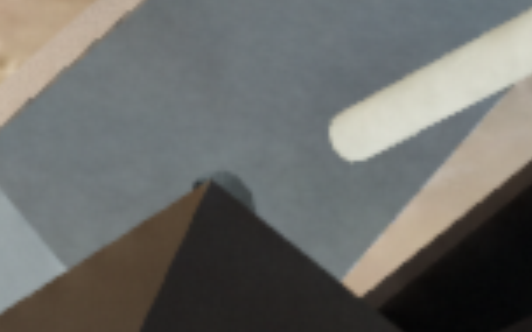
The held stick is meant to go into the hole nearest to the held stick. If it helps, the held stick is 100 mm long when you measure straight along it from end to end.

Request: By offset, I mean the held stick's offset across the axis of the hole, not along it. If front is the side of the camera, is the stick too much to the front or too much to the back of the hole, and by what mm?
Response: Too much to the back, 7.1 mm.

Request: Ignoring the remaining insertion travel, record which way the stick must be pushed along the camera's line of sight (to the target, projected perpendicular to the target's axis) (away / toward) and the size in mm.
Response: Toward, 7.1 mm

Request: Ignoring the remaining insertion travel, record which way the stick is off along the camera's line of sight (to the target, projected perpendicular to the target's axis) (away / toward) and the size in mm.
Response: Away, 7.1 mm
